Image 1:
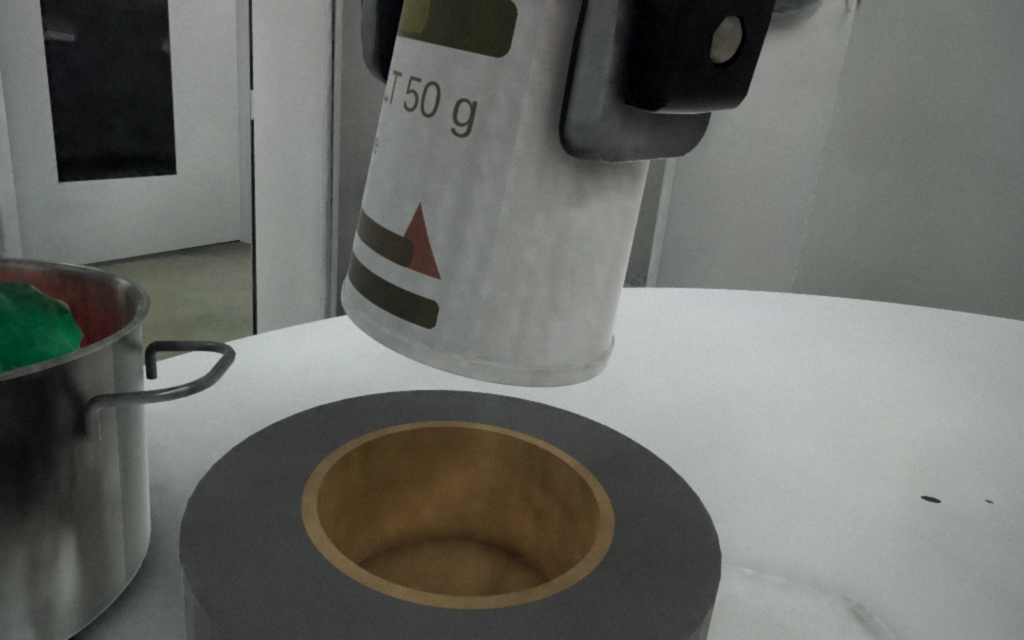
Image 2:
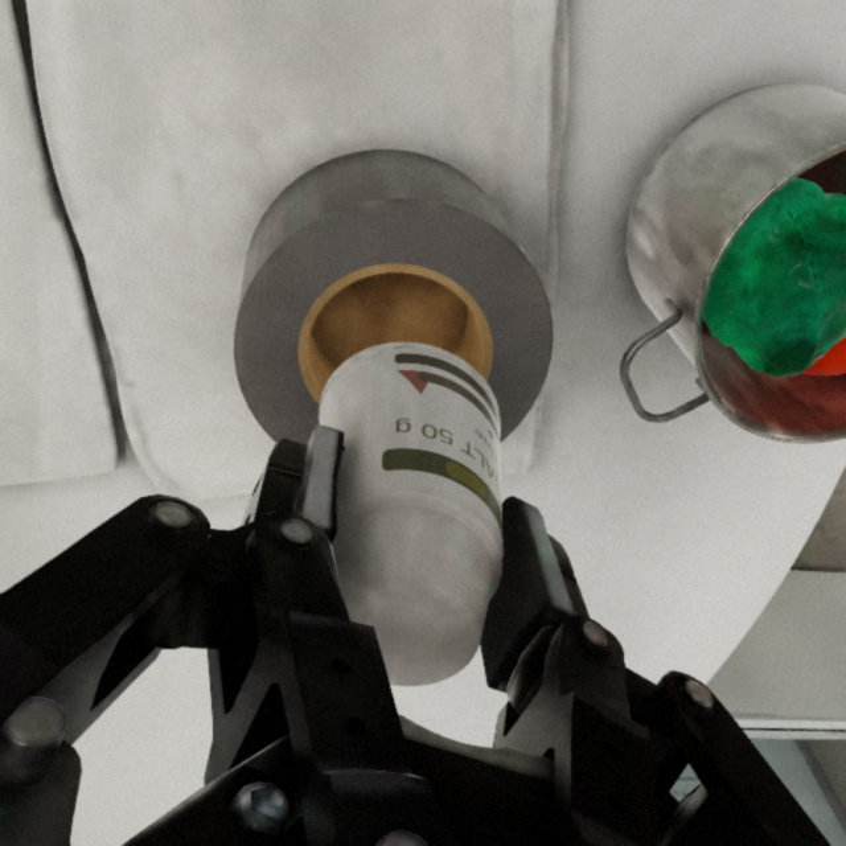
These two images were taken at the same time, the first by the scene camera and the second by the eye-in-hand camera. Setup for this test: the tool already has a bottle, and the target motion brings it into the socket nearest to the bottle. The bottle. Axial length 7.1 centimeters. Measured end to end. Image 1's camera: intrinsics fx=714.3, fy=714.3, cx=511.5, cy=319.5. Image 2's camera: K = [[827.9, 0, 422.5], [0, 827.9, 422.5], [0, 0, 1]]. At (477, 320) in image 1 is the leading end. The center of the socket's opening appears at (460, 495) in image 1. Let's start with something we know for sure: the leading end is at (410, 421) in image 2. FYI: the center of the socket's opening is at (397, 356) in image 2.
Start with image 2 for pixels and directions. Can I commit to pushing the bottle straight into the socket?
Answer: Not yet. Swing the bottle's tail end 8° right, pivoting on its leading end. Then slide it straight in.
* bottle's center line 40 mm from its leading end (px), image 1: (539, 64)
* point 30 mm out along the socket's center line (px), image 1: (474, 333)
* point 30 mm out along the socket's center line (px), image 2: (408, 413)
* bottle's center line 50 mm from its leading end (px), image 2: (403, 566)
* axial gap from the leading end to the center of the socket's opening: 32 mm
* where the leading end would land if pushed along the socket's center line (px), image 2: (397, 360)
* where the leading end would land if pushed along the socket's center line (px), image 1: (462, 492)

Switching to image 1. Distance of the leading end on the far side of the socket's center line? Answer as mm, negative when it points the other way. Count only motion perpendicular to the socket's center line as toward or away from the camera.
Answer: +1
